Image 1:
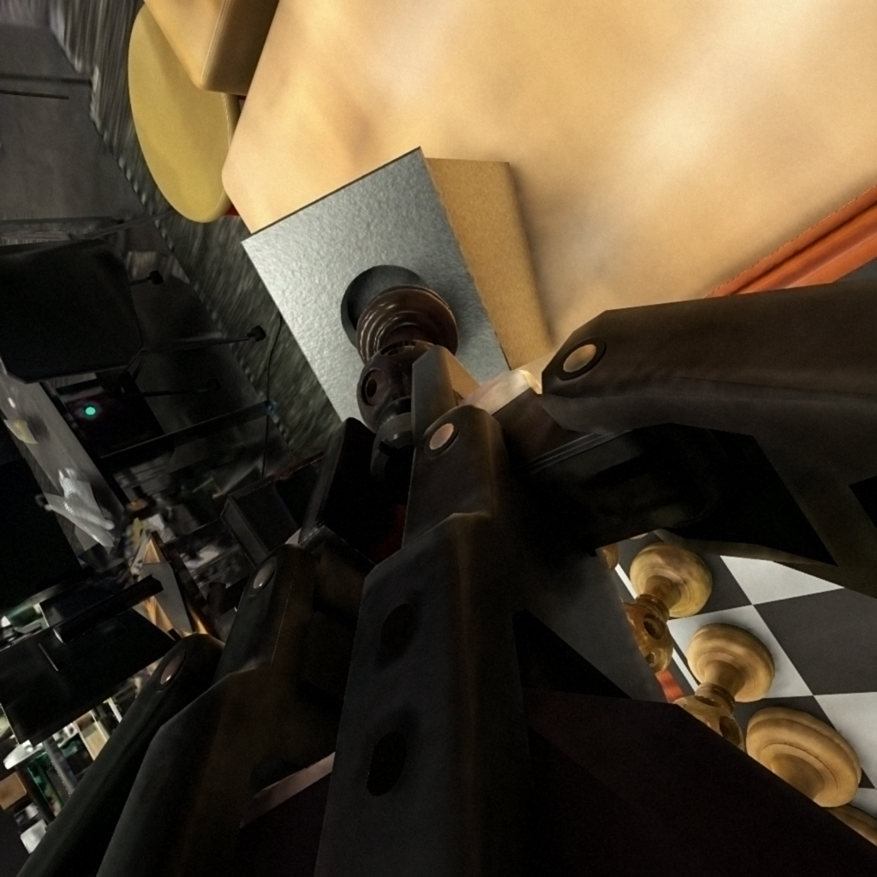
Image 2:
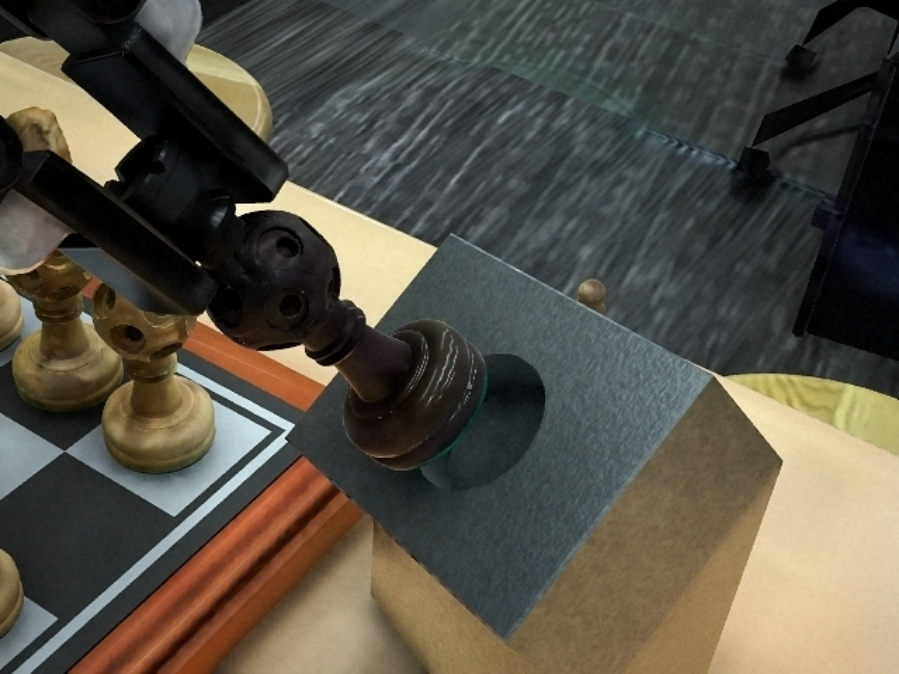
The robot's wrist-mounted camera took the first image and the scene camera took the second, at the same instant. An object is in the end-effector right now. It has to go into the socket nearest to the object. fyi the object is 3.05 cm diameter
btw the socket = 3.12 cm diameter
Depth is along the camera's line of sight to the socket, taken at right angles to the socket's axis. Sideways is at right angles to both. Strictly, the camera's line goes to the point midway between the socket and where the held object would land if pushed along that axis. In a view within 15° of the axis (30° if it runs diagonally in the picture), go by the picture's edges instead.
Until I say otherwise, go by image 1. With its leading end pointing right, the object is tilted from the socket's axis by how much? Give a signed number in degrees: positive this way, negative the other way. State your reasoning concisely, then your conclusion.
Leading end at (406, 331)
30 mm back along its center line: (409, 369)
If it were straight, that would be at (399, 356)
The difference has a component of 9.3 px right
At about 3.84 px/mm, that's 9.3 / 3.84 = 2.4 mm
Its back end leans asin(2.4 / 30) = 5° that way, so its leading end points left
=> -5
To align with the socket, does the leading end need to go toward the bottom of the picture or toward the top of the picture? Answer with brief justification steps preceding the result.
Leading end at (406, 331), socket at (389, 315)
Gap along the axis ≈ 6.9 mm
Pushed straight in, it lands at (407, 327)
Its miss has a component of 11.6 px toward the bottom of the picture
Scale that way ≈ 3.12 px/mm
Offset = 11.6 / 3.12 = 3.7 mm
=> Up
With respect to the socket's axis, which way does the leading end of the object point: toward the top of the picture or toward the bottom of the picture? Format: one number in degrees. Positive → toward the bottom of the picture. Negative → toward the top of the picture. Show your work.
Leading end at (406, 331)
30 mm back along its center line: (409, 369)
If it were straight, that would be at (399, 356)
The difference has a component of 13.1 px toward the bottom of the picture
At about 3.74 px/mm, that's 13.1 / 3.74 = 3.5 mm
Its back end leans asin(3.5 / 30) = 7° that way, so its leading end points toward the top of the picture
=> -7
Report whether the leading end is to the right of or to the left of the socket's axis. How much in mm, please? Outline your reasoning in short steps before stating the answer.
Leading end at (406, 331), socket at (389, 315)
Gap along the axis ≈ 6.9 mm
Pushed straight in, it lands at (407, 327)
Its miss has a component of 18.2 px right
Scale that way ≈ 3.1 px/mm
Offset = 18.2 / 3.1 = 5.9 mm
=> Right, 5.9 mm
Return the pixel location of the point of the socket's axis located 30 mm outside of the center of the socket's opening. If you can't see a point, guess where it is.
(379, 336)
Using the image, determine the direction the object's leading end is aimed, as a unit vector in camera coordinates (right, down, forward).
[-0.08, -0.51, 0.86]
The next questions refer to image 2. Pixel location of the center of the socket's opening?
(477, 420)
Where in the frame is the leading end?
(431, 407)
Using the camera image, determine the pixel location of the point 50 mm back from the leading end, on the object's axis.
(252, 266)
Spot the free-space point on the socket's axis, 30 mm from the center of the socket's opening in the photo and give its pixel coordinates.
(392, 345)
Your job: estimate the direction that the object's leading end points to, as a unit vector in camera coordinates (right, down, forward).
[0.63, 0.54, 0.56]
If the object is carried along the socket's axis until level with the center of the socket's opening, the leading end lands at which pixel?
(449, 422)
